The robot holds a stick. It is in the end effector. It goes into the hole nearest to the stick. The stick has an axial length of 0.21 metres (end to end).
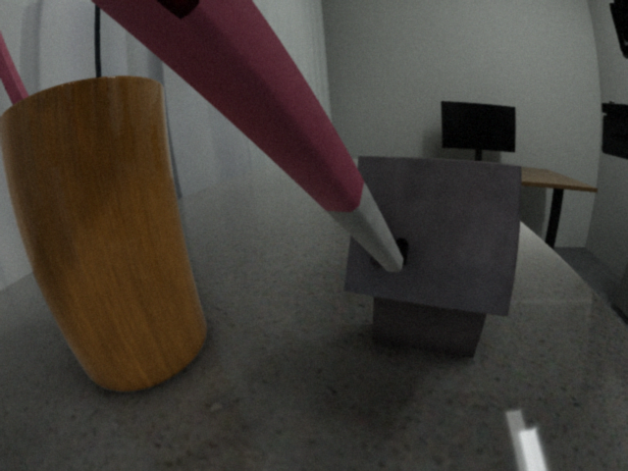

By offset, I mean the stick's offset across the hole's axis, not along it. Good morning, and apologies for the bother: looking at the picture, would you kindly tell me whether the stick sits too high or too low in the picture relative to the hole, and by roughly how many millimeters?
Too low, by 2.7 mm
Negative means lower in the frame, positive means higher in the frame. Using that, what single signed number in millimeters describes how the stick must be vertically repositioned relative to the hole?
+2.7 mm
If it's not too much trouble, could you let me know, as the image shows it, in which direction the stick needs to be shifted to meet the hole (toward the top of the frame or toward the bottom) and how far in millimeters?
Toward the top of the frame, 2.7 mm
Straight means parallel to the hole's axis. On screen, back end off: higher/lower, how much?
Higher, 16°
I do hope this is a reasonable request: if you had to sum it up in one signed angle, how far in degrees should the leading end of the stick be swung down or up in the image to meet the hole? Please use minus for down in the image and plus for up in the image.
+16°
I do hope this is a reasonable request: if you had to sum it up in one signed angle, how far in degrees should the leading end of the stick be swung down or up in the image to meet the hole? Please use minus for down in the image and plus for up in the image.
+16°
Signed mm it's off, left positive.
-3.9 mm
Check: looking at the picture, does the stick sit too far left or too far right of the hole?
Too far right
